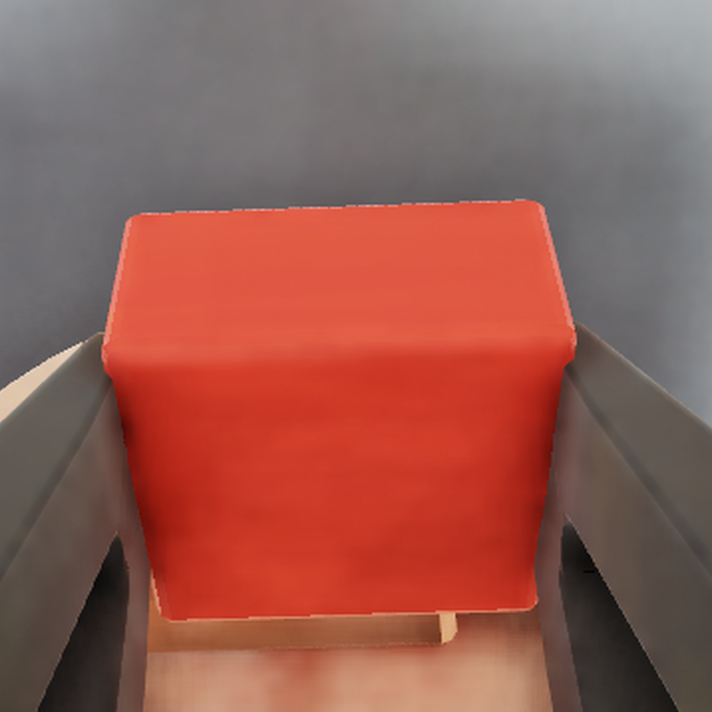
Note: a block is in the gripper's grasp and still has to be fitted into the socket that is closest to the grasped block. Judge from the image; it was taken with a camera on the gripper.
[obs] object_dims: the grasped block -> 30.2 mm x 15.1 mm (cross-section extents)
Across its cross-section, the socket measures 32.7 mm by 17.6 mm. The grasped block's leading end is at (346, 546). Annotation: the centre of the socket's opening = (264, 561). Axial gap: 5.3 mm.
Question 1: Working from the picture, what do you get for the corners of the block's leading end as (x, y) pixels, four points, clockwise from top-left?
(174, 483), (515, 471), (540, 617), (158, 629)
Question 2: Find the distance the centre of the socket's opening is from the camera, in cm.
10.7 cm
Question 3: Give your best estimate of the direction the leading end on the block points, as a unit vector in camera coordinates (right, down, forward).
[0.03, 0.75, 0.66]
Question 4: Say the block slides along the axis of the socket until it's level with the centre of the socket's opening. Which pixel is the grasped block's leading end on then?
(348, 583)
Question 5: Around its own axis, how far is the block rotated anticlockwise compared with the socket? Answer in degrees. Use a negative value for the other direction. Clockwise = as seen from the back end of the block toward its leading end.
0
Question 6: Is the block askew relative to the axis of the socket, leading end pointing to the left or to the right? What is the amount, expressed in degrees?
left, 1°
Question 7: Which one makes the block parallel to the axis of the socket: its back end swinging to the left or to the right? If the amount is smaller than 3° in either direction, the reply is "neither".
neither
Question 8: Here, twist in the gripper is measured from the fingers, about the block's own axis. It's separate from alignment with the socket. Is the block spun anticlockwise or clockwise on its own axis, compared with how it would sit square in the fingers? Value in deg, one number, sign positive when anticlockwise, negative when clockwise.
-1
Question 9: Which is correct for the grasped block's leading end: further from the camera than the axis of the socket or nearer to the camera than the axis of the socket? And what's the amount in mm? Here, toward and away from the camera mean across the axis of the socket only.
nearer, 3.1 mm
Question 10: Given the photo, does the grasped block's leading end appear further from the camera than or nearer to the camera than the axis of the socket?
nearer
